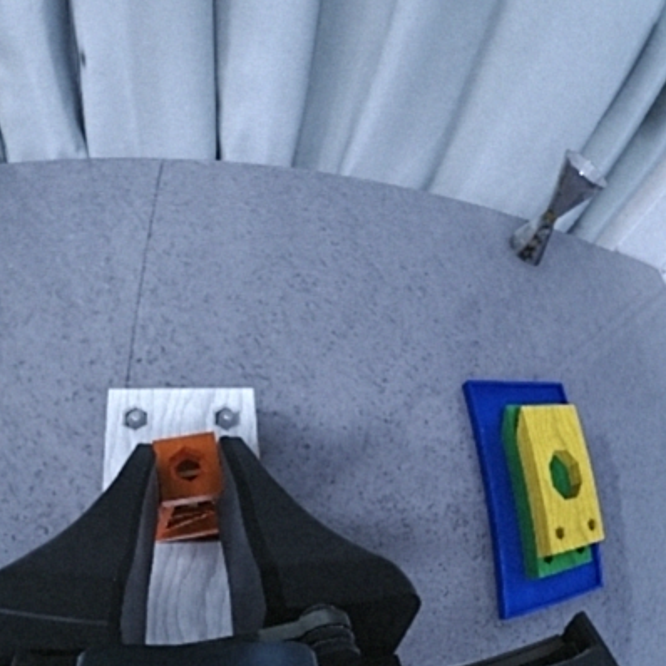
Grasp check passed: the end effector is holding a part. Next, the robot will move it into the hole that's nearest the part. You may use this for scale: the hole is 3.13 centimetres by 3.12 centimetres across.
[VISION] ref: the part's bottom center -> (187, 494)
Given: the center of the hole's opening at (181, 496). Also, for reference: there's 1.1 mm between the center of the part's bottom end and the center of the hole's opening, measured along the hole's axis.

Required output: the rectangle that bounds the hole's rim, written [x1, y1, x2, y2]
[135, 453, 228, 541]

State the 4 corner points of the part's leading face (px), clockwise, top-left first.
(139, 460), (221, 447), (237, 529), (151, 543)

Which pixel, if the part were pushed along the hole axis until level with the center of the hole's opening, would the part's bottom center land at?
(187, 495)

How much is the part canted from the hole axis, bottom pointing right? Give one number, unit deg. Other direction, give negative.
0

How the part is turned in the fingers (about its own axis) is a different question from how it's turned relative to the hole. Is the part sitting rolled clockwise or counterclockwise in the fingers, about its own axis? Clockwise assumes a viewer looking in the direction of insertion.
Counterclockwise

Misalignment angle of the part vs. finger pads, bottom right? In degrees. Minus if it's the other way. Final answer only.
0

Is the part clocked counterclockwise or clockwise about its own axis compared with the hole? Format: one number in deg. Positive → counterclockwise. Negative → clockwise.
9

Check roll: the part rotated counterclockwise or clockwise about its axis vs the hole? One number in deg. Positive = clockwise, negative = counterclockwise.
-9
